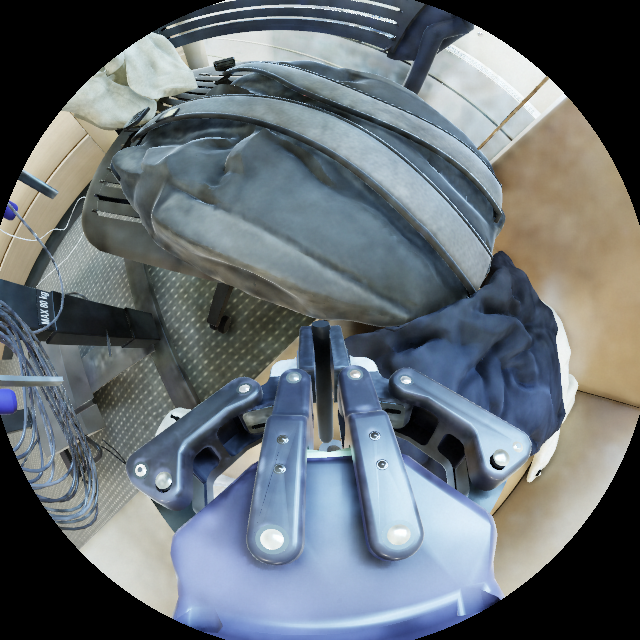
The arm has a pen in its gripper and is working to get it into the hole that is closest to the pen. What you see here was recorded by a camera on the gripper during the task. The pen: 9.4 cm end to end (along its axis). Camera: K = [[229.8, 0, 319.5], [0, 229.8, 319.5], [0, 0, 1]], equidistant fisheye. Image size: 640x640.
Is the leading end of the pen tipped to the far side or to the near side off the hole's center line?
Far side
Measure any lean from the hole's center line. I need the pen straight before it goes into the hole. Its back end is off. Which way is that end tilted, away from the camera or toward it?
Toward the camera.
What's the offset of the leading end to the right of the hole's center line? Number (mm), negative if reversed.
-8
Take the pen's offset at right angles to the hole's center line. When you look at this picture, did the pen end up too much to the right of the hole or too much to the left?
left
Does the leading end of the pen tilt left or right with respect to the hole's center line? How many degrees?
Right, 8 deg
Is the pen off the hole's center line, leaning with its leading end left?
No
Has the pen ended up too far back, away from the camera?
No
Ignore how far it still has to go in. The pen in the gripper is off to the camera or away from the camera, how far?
To the camera, 4 mm.
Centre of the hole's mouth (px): (334,450)
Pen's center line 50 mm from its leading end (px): (323,389)
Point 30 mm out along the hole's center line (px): (339,427)
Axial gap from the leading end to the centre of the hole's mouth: 18 mm
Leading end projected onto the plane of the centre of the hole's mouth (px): (323,452)
